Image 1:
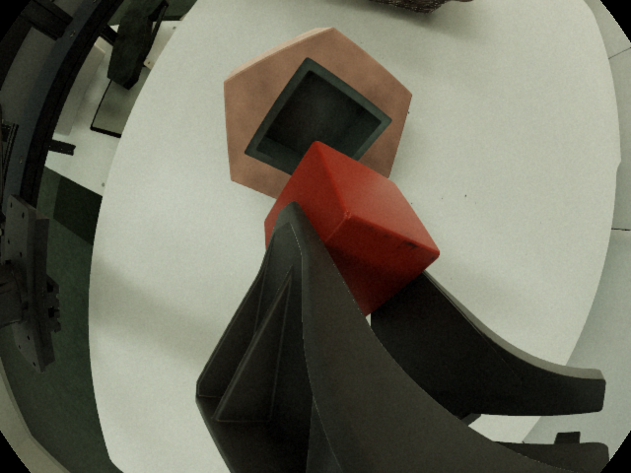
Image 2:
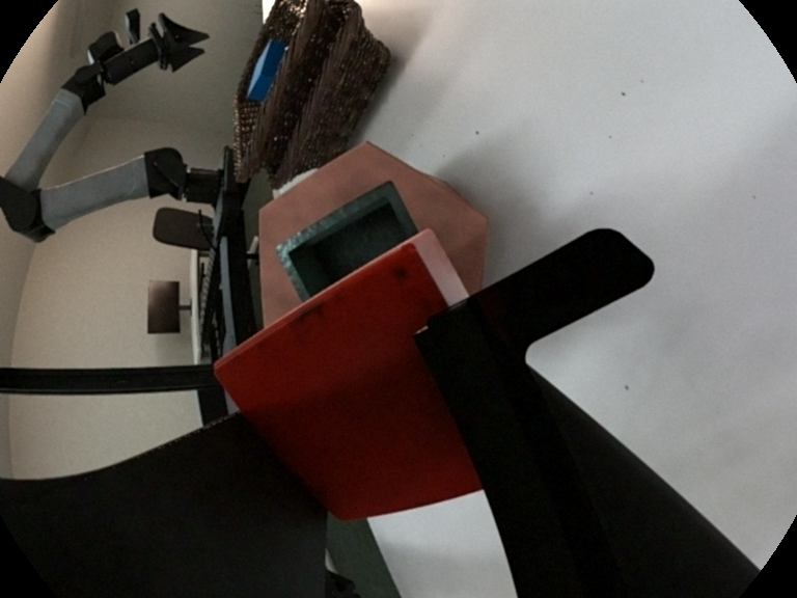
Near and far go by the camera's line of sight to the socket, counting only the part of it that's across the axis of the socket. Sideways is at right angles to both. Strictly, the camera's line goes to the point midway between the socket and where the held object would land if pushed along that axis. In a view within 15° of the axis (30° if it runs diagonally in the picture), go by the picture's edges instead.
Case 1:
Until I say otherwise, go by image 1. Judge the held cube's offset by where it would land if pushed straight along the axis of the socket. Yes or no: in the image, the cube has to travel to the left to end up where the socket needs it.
No
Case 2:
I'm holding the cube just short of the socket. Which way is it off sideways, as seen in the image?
Left.
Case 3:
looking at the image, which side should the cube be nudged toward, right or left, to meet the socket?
right
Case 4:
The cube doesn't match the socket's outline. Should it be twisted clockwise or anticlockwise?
clockwise
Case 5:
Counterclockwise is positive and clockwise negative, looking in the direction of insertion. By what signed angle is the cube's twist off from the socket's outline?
+3.7°
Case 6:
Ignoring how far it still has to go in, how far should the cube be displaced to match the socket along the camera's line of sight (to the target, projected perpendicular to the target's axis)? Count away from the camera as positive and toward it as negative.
-22 mm
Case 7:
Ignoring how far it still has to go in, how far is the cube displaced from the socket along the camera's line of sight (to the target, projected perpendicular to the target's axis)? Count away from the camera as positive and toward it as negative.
+22 mm
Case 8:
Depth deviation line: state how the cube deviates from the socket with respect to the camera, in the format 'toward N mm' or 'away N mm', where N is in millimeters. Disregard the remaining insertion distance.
away 22 mm
